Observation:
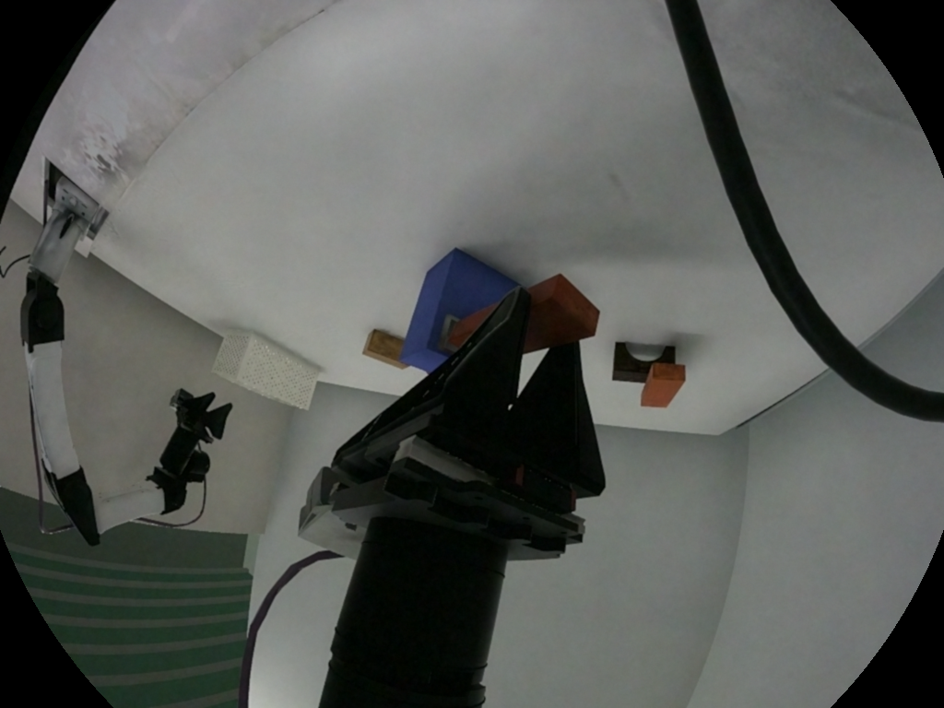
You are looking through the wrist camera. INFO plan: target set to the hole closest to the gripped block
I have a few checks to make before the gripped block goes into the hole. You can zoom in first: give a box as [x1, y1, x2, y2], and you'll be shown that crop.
[420, 220, 630, 430]
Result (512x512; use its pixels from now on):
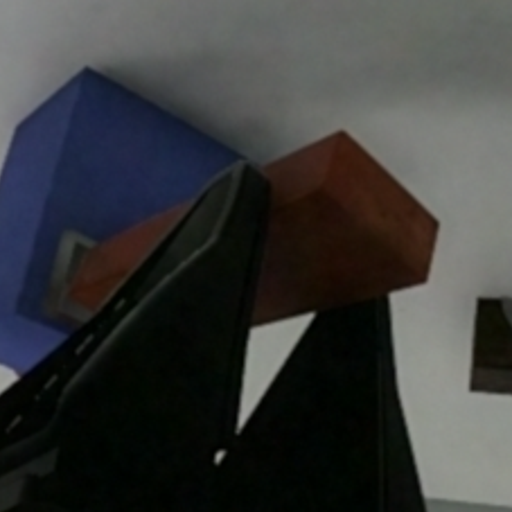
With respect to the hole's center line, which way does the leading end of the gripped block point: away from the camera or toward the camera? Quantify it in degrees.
0°
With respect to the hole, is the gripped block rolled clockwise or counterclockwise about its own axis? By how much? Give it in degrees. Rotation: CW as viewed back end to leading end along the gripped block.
Clockwise, 10°
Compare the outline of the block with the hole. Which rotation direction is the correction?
Counterclockwise
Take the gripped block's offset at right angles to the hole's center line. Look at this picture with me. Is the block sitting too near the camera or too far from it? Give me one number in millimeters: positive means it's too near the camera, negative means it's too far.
+3.8 mm
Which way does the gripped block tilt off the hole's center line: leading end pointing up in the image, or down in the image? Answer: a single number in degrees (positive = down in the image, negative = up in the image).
-1
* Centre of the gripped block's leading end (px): x=120, y=302
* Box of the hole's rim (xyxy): [56, 240, 179, 356]
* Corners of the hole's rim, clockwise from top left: x=75, y=240, x=179, y=290, x=165, y=356, x=56, y=310
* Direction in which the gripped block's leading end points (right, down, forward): [-0.54, 0.17, 0.83]
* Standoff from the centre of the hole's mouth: 4.9 mm
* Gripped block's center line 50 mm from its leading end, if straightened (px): x=247, y=254
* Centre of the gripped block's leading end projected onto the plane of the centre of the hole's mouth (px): x=110, y=306
